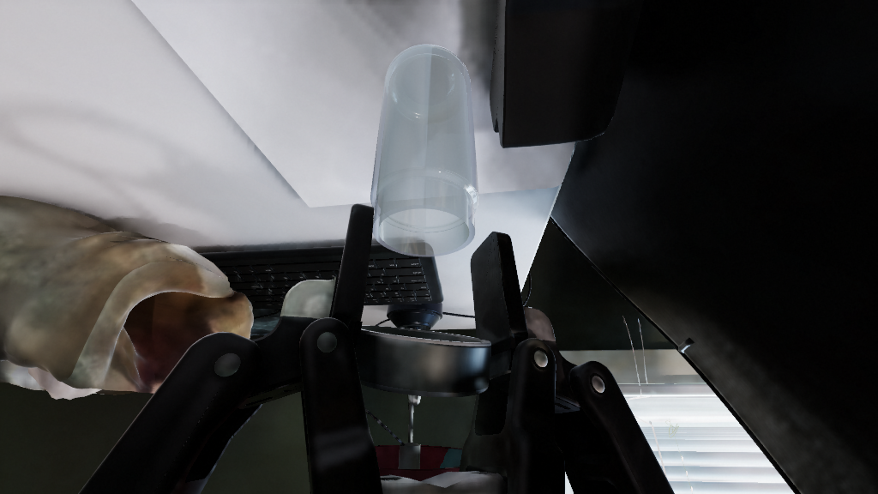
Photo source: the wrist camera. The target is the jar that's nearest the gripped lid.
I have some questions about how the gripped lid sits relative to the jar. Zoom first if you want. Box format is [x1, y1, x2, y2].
[270, 140, 590, 460]
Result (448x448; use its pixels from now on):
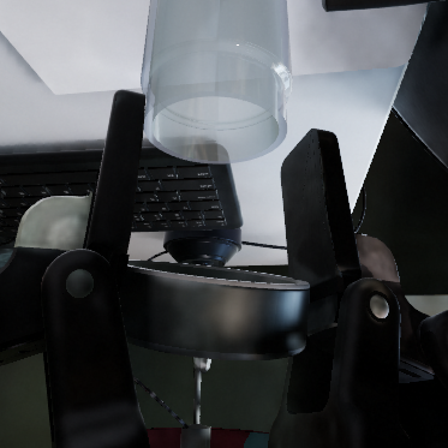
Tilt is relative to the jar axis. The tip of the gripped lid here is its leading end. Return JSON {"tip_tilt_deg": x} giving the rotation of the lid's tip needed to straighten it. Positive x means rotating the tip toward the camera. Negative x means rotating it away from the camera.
{"tip_tilt_deg": -16}
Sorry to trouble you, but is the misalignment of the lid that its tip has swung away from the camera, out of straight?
No
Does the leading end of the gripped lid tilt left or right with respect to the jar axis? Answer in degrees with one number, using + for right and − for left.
6
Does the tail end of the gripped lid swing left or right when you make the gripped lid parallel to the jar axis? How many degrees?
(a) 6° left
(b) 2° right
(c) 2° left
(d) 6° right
d
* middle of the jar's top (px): (215, 133)
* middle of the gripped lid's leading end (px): (212, 271)
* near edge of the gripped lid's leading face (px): (208, 278)
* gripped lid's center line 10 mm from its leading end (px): (206, 317)
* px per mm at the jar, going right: 3.7
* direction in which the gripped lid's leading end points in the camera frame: [0.11, -0.97, 0.21]
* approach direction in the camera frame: [0.00, -0.88, 0.47]
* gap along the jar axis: 37 mm
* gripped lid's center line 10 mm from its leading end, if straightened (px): (211, 317)
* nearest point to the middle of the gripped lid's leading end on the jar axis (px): (212, 271)
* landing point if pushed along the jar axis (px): (215, 131)
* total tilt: 17°
